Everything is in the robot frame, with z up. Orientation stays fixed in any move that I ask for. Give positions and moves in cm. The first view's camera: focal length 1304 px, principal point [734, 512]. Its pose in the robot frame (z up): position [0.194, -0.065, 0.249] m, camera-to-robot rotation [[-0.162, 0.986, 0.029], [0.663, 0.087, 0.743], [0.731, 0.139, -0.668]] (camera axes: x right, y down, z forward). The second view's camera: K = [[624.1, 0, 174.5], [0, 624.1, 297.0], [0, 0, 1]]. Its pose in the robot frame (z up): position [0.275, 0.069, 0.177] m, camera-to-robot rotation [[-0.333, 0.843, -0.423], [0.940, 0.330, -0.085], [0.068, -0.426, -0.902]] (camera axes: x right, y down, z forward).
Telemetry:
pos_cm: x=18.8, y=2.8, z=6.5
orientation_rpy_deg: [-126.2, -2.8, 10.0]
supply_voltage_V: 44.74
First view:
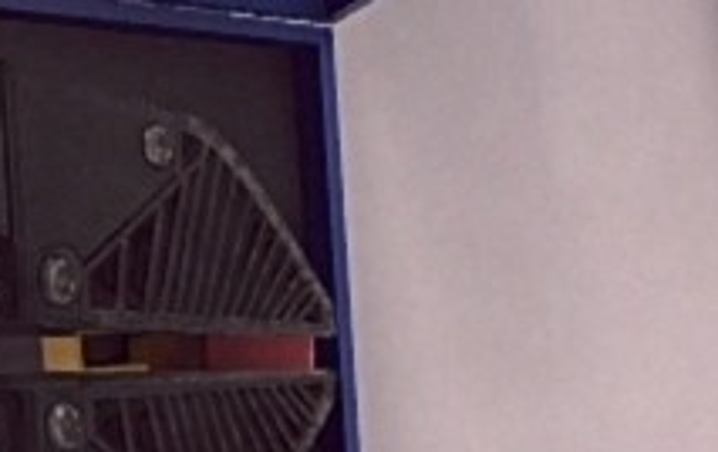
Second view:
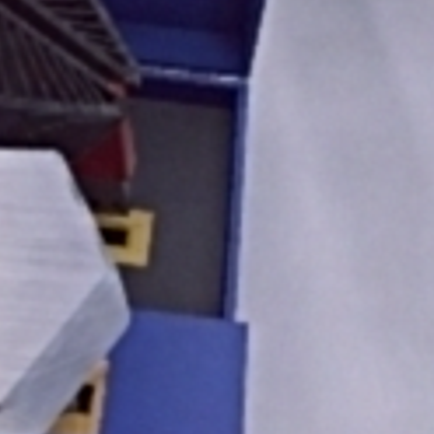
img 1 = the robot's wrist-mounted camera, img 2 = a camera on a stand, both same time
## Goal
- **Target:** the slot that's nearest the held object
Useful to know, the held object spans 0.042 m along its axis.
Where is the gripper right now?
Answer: x=18.8, y=2.8, z=6.5
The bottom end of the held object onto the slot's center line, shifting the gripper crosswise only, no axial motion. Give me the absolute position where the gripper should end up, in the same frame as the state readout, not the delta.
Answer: x=18.9, y=2.6, z=6.5
